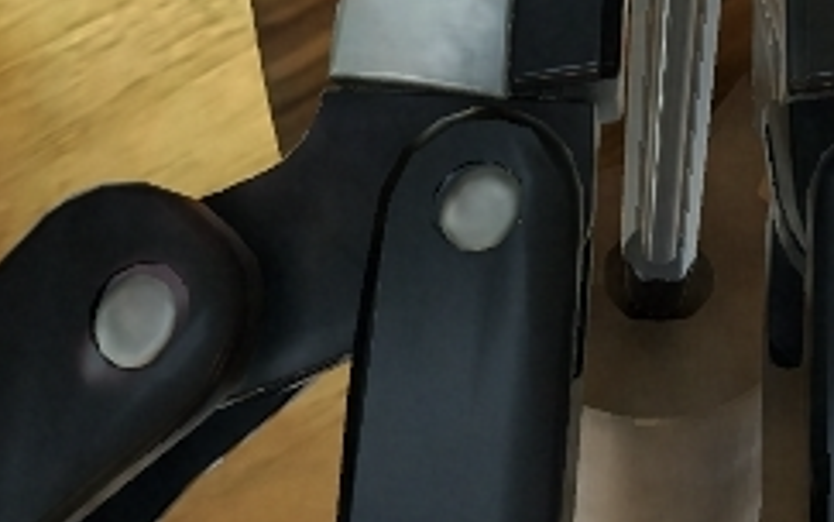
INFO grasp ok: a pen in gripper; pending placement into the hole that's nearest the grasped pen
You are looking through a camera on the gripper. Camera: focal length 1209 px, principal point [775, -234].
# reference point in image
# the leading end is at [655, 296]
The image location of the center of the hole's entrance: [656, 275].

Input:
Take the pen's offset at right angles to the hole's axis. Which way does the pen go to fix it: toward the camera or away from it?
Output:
Away from the camera, 4.0 mm.

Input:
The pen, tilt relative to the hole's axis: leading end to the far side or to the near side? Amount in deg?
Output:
Far side, 7 deg

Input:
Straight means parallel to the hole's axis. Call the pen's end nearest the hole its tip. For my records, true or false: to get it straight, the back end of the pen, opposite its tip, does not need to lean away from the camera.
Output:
False
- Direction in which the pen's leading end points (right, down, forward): [-0.10, 0.83, 0.55]
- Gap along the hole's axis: 1.1 mm
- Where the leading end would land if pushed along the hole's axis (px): [655, 302]
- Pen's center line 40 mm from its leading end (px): [672, 73]
